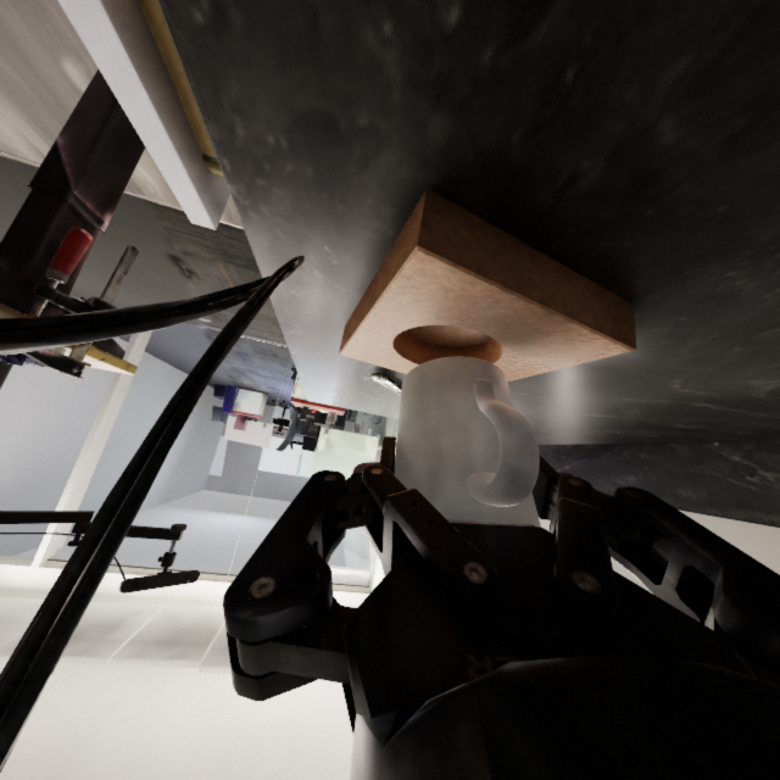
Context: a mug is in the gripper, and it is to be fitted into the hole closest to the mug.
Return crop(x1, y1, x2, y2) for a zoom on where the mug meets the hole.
crop(260, 300, 590, 630)
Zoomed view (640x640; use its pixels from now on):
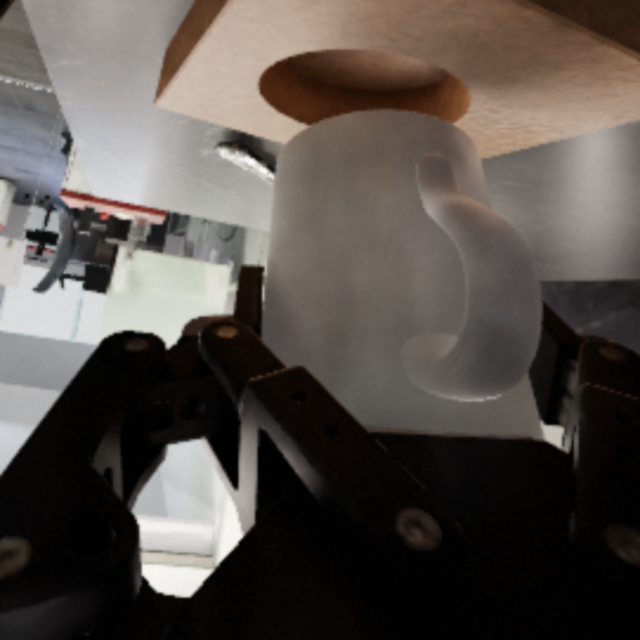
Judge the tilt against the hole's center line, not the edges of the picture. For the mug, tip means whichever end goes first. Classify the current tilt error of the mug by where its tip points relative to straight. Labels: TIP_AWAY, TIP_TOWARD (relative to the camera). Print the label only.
TIP_AWAY
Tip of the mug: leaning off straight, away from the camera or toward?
Away
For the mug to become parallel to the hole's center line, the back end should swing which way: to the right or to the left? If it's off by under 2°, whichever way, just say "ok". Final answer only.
Left
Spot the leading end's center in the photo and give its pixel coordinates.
[373, 163]
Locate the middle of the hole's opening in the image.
[359, 100]
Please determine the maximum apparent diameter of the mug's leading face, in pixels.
199
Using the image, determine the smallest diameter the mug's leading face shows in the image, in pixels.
98
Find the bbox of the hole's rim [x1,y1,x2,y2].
[258, 49, 471, 136]
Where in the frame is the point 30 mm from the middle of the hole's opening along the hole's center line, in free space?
[349, 184]
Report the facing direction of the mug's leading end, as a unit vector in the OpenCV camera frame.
[0.06, -0.87, 0.48]
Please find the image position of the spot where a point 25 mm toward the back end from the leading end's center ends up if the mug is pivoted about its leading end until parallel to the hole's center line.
[364, 238]
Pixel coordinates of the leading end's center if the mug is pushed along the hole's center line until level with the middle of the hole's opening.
[380, 101]
